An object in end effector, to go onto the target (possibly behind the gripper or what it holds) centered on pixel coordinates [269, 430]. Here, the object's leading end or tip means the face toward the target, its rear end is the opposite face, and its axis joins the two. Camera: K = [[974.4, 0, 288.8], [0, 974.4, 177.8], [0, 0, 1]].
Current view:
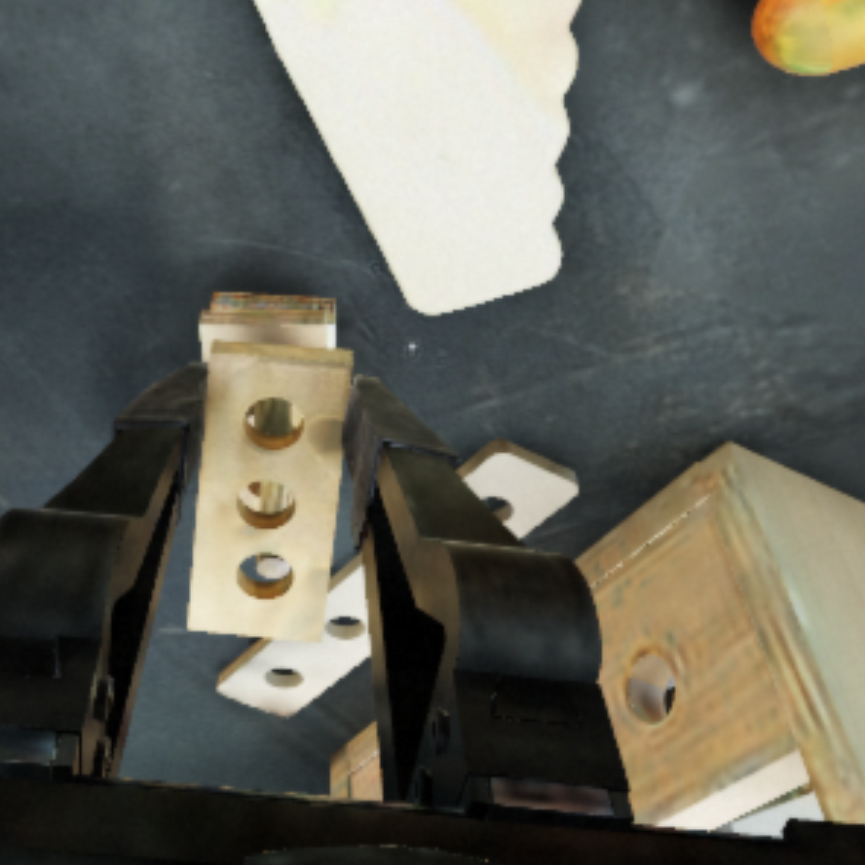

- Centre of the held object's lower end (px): (266, 490)
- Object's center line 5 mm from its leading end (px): (265, 505)
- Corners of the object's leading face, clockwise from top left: (204, 338), (351, 349), (321, 624), (190, 615)
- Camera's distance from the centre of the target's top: 24.9 cm
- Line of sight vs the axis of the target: 49°
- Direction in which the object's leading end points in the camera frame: [0.02, -0.34, 0.94]
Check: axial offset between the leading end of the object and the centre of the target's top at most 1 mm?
No
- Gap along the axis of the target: 29 mm
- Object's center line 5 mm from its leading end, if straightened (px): (264, 509)
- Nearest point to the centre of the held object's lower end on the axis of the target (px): (262, 530)
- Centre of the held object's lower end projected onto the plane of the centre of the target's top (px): (273, 390)
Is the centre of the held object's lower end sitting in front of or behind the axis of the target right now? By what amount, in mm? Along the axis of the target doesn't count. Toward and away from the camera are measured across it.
14 mm in front
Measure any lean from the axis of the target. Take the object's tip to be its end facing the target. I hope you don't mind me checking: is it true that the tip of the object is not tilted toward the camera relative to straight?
Yes
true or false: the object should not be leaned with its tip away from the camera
true
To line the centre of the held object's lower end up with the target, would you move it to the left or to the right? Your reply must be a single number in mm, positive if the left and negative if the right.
0
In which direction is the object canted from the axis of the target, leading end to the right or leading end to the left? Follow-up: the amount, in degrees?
0°
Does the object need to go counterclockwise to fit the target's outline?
Yes
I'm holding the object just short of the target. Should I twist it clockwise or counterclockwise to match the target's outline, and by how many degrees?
Counterclockwise, 6 degrees.
